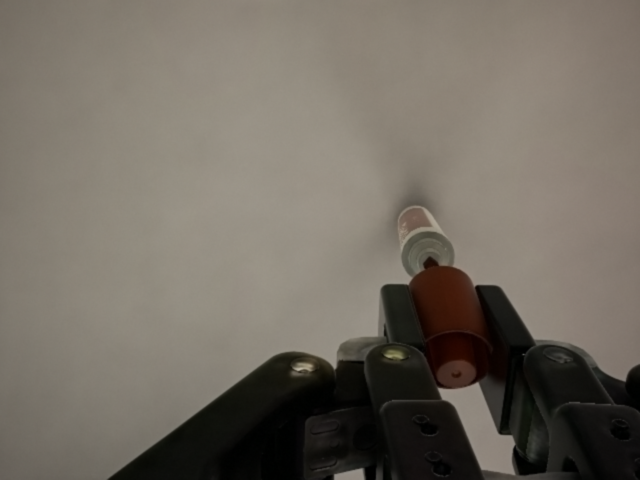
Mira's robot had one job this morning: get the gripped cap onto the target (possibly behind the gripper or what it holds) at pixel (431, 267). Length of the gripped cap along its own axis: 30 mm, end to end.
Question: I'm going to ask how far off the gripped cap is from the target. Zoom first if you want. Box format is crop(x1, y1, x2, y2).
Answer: crop(350, 230, 510, 390)
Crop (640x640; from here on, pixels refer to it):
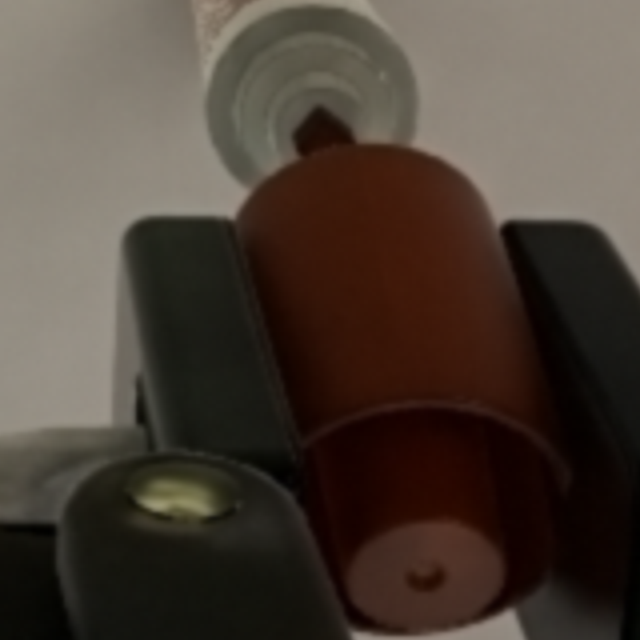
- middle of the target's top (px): (327, 148)
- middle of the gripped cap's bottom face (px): (359, 249)
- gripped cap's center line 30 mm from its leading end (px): (425, 574)
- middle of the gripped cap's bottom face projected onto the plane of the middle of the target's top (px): (330, 169)
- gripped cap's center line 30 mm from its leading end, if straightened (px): (405, 376)
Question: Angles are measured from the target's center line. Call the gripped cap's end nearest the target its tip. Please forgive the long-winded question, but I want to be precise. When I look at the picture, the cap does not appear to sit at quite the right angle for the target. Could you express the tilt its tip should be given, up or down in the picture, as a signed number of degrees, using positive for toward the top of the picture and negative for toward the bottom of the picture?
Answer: -24.5°
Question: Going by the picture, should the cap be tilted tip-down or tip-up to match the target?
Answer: tip-down
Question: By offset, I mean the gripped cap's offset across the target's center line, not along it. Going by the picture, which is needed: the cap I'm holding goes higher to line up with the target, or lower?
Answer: higher
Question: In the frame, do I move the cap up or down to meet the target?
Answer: up
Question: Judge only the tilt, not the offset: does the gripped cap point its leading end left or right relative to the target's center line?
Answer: left
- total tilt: 24.8 degrees
